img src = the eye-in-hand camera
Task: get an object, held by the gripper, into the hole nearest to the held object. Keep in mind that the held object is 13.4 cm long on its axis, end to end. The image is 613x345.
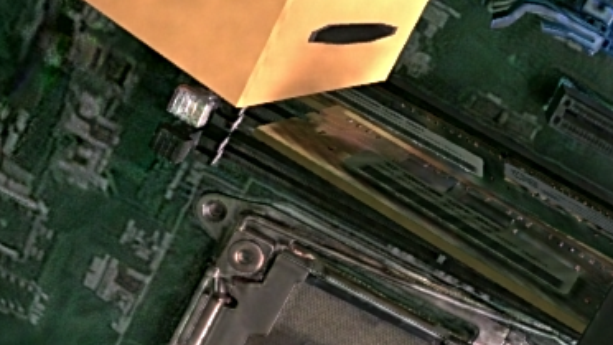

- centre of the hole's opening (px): [357, 33]
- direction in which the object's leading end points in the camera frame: [-0.85, -0.49, 0.18]
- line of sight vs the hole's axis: 69°
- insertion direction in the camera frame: [-0.81, -0.55, 0.19]
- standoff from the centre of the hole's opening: 2 mm
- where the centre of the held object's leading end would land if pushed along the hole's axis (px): [291, 112]
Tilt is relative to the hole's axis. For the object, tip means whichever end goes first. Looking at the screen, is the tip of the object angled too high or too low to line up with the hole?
Too low
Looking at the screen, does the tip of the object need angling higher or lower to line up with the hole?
Higher
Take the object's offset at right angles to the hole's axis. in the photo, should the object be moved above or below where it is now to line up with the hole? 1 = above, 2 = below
1
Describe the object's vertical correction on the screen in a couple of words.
Move it up
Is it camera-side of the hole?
Yes.
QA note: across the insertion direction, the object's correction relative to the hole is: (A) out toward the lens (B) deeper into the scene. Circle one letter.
B
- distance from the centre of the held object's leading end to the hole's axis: 19 mm
